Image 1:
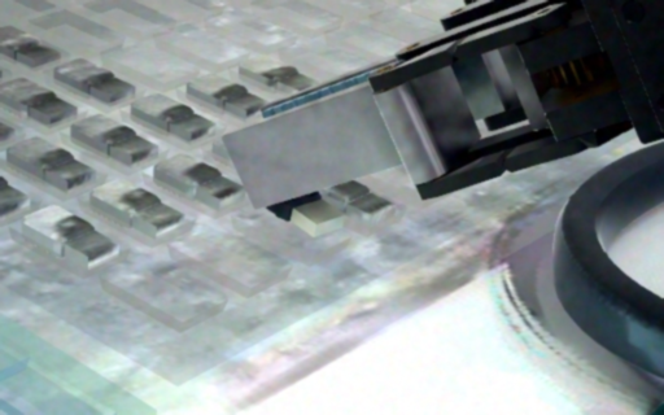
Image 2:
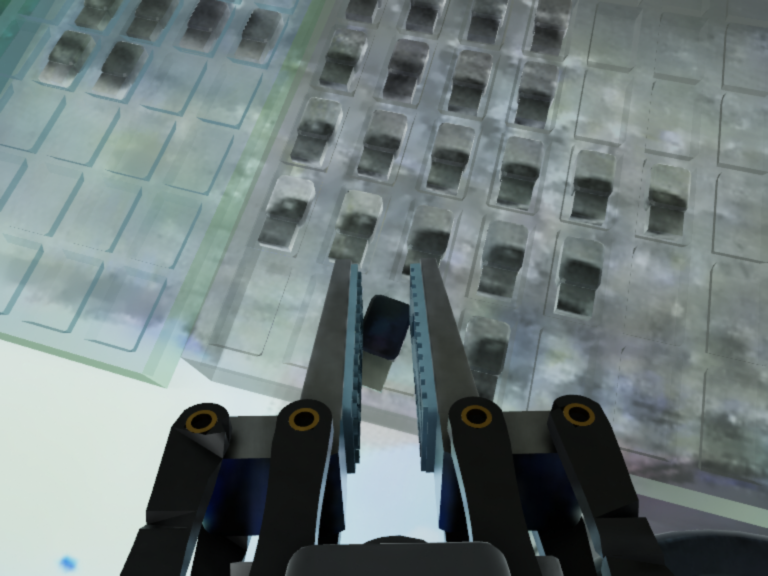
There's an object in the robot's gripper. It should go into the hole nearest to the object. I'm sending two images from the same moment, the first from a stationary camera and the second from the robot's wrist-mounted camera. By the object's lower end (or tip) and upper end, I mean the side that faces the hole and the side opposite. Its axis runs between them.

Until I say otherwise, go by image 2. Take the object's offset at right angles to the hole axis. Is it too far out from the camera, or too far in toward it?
Too far in toward the camera, 3.2 mm.
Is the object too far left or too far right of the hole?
left
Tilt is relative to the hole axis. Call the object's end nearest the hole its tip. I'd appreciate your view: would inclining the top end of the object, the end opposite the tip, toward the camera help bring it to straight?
No
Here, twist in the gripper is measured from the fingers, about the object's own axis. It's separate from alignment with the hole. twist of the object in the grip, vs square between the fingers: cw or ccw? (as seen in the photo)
cw
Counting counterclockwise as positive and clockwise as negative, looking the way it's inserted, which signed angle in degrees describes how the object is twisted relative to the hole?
-5°
